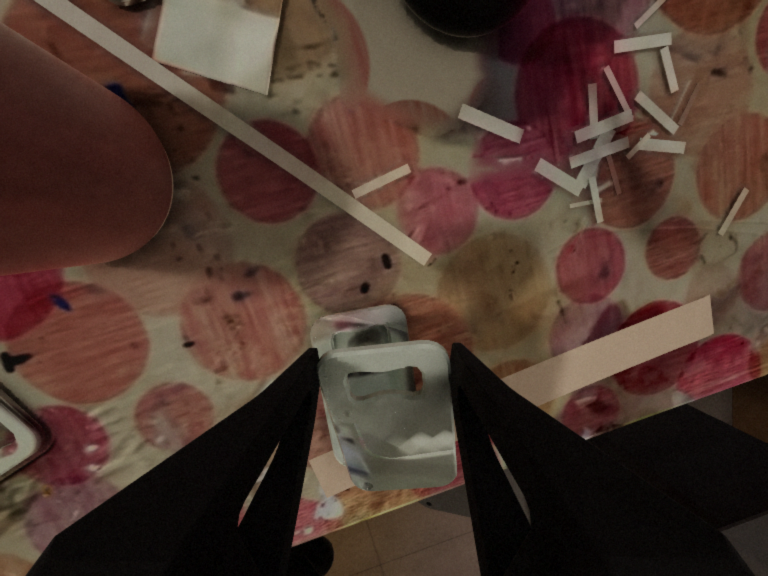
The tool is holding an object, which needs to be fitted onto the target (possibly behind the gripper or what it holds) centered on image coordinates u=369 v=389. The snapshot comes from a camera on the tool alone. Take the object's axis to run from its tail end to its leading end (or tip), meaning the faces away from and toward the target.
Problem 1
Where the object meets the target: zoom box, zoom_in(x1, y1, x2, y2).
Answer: zoom_in(180, 206, 550, 576)
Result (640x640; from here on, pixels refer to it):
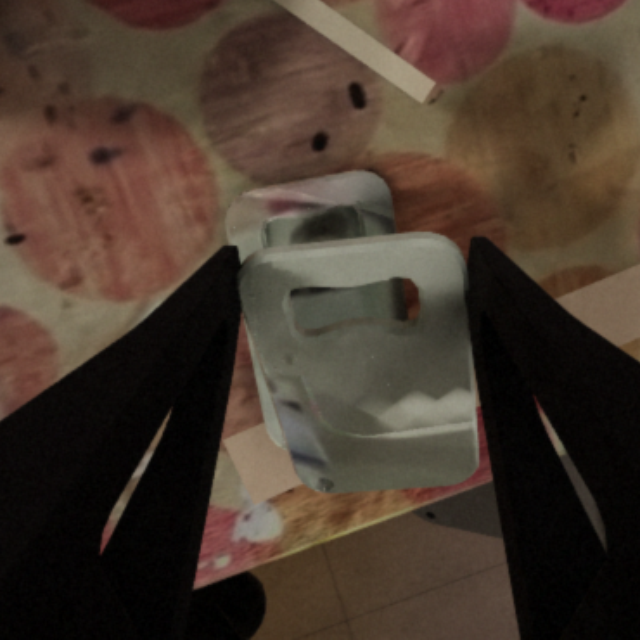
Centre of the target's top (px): [328, 317]
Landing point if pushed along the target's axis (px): [350, 309]
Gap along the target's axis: 33 mm

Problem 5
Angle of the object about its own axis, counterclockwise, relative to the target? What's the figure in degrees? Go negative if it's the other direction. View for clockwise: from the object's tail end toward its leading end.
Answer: 1.3

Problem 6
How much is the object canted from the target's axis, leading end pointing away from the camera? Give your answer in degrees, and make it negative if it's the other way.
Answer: -15.9

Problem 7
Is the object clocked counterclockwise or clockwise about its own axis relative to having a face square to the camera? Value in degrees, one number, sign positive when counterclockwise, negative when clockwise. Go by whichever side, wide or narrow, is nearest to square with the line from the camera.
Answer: 7.2

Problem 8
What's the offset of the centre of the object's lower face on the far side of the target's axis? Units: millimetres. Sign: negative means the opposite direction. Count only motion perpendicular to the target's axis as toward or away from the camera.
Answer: 0

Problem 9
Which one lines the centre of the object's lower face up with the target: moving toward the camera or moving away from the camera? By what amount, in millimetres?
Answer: 0 mm
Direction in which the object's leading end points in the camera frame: [0.02, -0.47, 0.88]
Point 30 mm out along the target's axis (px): [340, 376]
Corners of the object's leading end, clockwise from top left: [228, 248], [462, 223], [478, 469], [303, 481]
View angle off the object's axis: 51.2 deg

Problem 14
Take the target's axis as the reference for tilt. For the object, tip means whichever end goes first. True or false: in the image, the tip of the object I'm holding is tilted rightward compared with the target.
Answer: True

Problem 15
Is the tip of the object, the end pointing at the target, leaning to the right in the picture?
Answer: Yes
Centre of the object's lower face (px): [369, 373]
